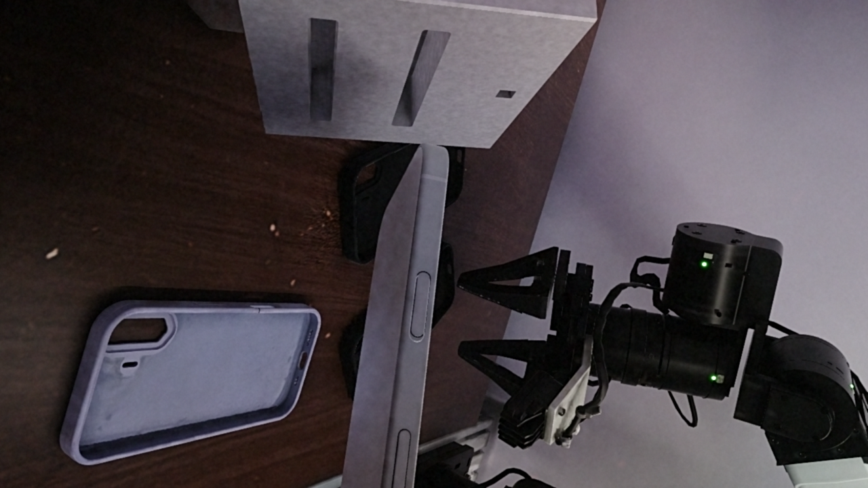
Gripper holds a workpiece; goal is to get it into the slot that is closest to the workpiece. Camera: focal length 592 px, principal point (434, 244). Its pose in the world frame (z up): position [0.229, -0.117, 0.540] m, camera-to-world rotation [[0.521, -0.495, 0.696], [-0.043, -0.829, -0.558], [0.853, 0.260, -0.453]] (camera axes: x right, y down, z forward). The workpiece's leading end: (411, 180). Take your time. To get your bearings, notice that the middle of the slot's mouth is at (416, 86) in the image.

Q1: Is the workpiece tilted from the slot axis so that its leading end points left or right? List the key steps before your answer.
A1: Leading end at (411, 180)
50 mm back along its center line: (392, 322)
If it were straight, that would be at (411, 327)
The difference has a component of 18.1 px left
At about 3.12 px/mm, that's 18.1 / 3.12 = 5.8 mm
Its rear end leans asin(5.8 / 50) = 7° that way, so its leading end points right
So: right
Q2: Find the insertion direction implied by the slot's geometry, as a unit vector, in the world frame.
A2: [0.62, 0.71, -0.35]
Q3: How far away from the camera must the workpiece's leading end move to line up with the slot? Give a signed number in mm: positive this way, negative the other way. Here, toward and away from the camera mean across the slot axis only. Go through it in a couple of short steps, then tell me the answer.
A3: Leading end at (411, 180), slot at (416, 86)
Gap along the axis ≈ 32.4 mm
Pushed straight in, it lands at (411, 92)
Its miss has a component of 6.1 px away from the camera
Scale that way ≈ 1.27 px/mm
Offset = 6.1 / 1.27 = 4.8 mm
So: -4.8
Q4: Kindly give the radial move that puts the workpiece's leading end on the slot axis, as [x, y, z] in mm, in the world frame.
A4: [-1.8, 3.3, 3.4]
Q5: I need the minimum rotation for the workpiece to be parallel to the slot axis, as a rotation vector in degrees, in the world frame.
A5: [1, 4, 11]
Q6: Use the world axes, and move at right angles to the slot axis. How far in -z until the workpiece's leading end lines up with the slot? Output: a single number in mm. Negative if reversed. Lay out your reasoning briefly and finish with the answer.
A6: Move right ≈ 1.6 mm, along [0.54, -0.06, 0.84]
Move away from the camera ≈ -4.8 mm, along [0.57, -0.70, -0.42]
z: 1.6 × 0.84 + -4.8 × -0.42 = 3.4 mm
So: -3.4
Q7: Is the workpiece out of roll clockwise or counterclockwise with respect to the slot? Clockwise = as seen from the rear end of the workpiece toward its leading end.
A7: clockwise
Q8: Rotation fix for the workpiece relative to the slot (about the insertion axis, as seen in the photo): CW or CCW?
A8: CCW
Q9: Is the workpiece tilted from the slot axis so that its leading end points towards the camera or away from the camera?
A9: away
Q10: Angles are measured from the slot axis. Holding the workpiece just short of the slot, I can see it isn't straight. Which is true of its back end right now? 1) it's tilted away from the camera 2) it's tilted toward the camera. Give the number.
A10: 2
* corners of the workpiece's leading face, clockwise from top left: (421, 137), (446, 143), (403, 213), (384, 209)
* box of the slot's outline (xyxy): [390, 29, 452, 127]
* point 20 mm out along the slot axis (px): (416, 141)
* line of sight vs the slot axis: 64°
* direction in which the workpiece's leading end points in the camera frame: [0.11, -0.93, 0.35]
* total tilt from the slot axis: 12°
